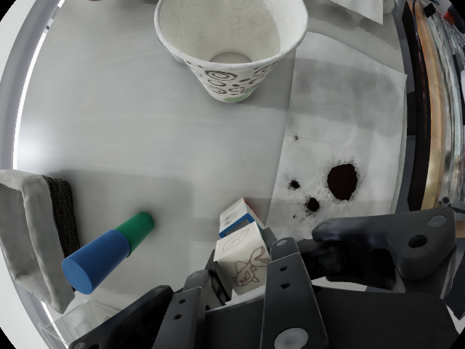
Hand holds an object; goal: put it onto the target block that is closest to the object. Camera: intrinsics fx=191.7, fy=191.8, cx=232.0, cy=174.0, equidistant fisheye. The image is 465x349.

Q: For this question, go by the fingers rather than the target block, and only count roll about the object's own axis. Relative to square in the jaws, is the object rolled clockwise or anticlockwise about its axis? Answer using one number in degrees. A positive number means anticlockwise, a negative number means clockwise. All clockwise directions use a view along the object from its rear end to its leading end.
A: +5.5

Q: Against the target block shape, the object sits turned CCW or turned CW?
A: CW

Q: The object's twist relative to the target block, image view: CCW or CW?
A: CW

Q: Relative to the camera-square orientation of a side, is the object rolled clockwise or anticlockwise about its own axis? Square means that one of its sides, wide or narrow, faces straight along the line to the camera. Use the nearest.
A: Anticlockwise
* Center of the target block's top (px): (244,237)
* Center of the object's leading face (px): (246,247)
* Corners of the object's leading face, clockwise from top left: (216,240), (255,220), (274,253), (237,271)
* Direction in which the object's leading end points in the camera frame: [0.00, -0.08, 1.00]
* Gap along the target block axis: 17.9 mm
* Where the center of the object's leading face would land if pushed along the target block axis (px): (244,237)
